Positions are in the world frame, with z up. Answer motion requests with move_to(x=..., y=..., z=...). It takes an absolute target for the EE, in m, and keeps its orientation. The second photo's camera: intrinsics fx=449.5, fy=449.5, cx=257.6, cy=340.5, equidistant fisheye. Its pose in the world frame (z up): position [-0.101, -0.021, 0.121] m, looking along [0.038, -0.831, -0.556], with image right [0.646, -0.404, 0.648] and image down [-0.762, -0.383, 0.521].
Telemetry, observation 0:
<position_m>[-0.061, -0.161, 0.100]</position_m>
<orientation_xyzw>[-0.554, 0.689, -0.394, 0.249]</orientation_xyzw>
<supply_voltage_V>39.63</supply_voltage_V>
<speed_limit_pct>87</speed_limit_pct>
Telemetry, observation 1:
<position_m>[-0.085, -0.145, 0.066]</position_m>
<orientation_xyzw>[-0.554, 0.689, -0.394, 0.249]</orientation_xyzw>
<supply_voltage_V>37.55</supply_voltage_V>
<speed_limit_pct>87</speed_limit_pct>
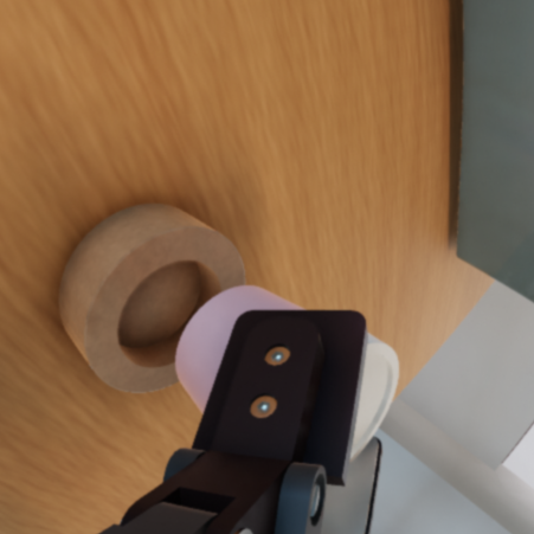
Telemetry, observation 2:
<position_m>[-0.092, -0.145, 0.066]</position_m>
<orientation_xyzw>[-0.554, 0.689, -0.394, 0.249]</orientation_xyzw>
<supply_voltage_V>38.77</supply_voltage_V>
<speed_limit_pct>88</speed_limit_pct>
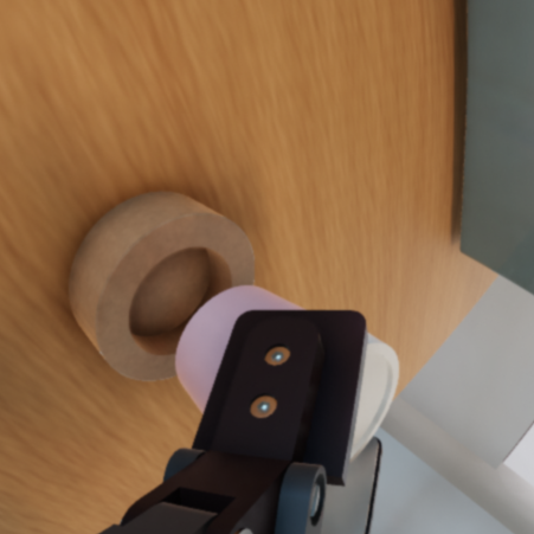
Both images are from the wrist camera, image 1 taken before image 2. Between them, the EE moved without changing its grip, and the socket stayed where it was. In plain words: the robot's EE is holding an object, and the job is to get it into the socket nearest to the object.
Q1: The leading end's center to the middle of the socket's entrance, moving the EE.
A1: move_to(x=-0.092, y=-0.147, z=0.034)
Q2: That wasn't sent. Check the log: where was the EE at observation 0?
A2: [-0.061, -0.161, 0.100]
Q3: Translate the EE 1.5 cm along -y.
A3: move_to(x=-0.092, y=-0.160, z=0.066)
